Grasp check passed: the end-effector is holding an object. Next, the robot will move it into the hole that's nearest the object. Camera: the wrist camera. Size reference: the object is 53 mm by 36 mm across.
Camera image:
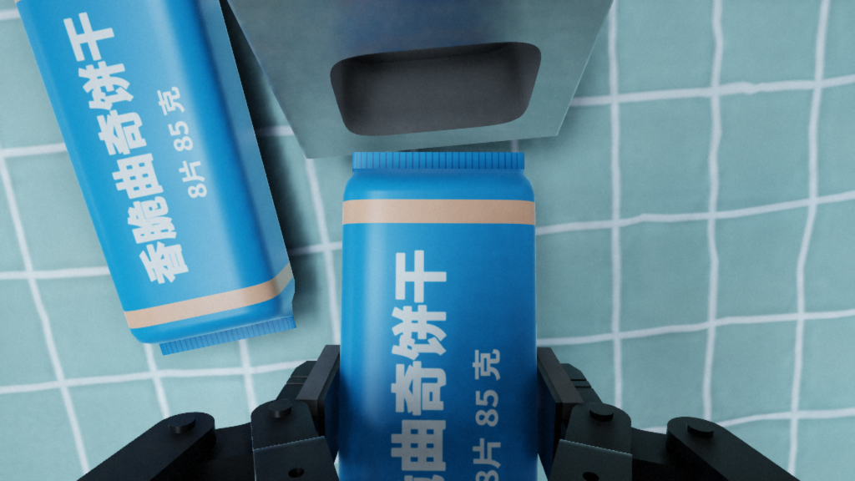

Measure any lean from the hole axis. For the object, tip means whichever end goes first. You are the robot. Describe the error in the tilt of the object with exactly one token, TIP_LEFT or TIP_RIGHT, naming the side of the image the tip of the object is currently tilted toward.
TIP_RIGHT
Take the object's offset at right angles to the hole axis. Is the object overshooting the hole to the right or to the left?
left
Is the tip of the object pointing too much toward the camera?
Yes
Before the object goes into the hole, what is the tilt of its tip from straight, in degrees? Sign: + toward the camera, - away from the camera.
+15°
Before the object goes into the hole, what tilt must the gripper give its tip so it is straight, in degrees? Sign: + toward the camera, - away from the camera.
-15°
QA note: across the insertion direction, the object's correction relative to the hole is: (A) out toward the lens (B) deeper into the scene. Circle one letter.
A
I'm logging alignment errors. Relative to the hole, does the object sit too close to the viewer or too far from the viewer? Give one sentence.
It sits too far from the viewer.
